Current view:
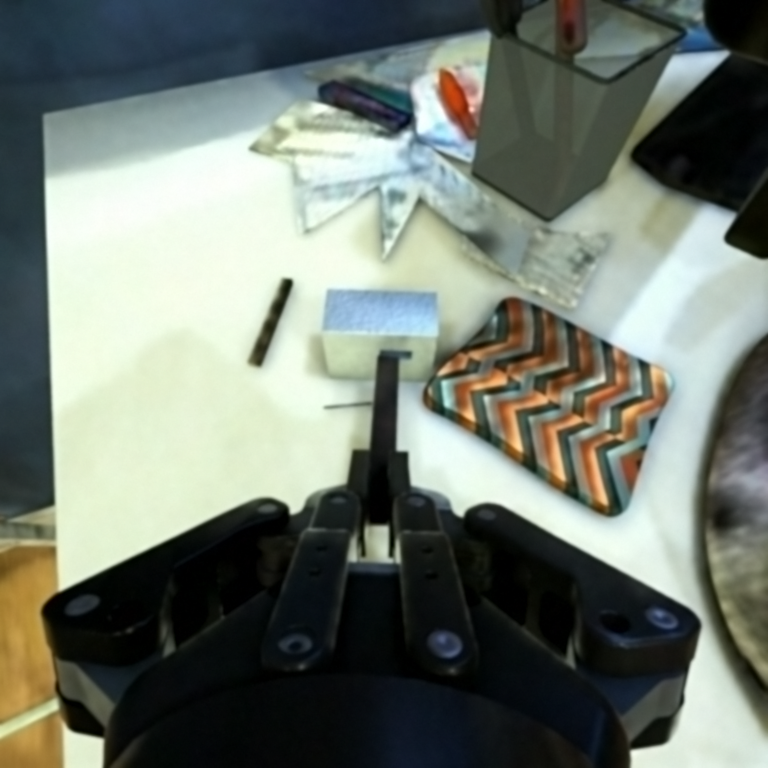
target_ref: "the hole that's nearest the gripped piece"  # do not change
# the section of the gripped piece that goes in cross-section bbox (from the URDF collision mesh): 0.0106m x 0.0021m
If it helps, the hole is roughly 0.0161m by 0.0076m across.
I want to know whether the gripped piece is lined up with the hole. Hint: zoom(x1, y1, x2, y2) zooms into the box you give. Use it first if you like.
zoom(320, 320, 460, 460)
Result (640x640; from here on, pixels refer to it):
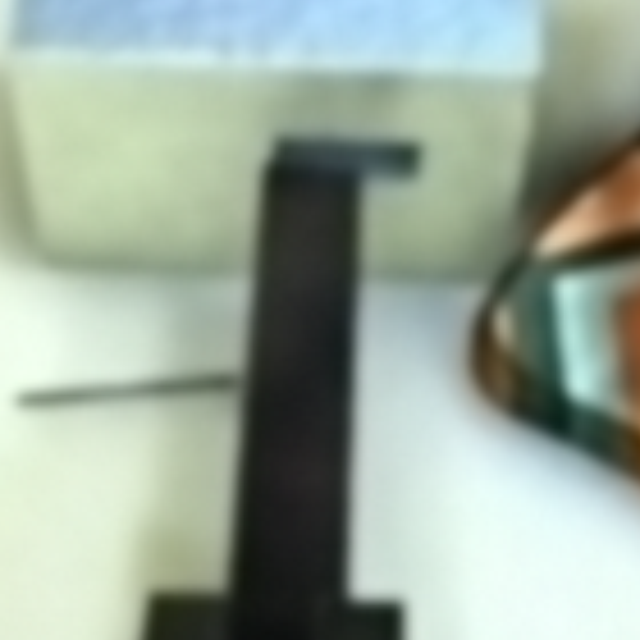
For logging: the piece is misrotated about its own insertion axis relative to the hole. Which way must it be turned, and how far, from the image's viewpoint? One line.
counterclockwise 11 degrees
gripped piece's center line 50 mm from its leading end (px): (293, 570)
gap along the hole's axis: 4.9 mm
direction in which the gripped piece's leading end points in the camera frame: [0.04, -0.75, 0.66]
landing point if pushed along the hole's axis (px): (313, 131)
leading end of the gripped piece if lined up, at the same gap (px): (345, 198)
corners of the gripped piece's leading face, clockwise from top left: (264, 155), (362, 172), (358, 185), (260, 169)
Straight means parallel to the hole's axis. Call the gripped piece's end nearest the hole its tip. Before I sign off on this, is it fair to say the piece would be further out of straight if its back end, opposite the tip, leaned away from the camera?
No
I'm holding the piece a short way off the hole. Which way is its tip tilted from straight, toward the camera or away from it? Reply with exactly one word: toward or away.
away
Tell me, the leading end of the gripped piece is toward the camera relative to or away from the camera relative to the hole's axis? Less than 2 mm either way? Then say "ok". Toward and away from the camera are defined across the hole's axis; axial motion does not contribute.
toward
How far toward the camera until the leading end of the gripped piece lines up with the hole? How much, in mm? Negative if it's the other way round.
-5.0
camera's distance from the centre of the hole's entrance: 24.4 cm
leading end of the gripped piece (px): (311, 170)
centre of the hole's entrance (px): (346, 159)
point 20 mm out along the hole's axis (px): (340, 322)
